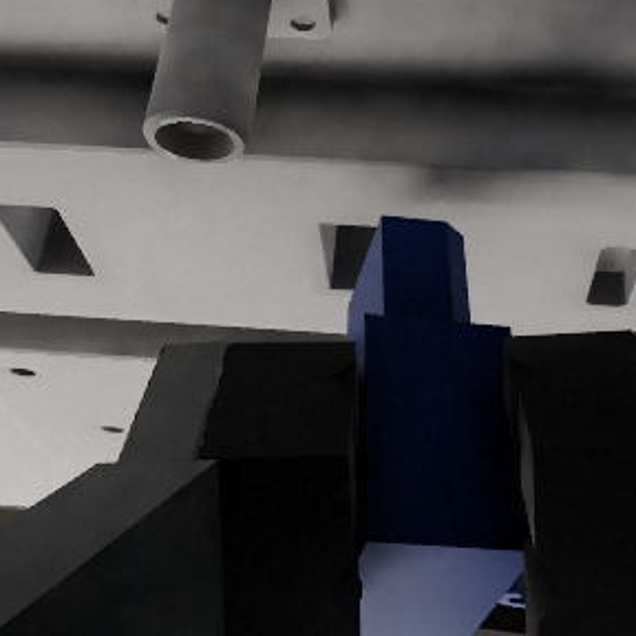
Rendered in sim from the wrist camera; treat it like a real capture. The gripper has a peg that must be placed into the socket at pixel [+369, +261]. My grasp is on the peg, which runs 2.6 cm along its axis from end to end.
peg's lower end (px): (405,267)
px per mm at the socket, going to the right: 9.0
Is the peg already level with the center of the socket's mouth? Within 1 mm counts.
no
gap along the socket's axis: 8 mm
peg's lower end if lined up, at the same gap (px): (364,332)
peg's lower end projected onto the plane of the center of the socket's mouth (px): (409,190)
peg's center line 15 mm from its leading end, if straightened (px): (396,446)
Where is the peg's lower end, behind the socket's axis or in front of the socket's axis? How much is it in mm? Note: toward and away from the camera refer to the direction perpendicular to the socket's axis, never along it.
in front, 19 mm
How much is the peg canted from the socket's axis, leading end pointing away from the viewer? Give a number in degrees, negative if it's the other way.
9
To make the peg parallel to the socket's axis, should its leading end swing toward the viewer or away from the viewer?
toward
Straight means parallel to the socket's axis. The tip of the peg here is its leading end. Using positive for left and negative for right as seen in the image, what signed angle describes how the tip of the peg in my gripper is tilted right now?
5°
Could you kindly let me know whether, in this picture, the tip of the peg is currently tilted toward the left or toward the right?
The tip is tilted toward the left.
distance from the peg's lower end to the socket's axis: 19 mm
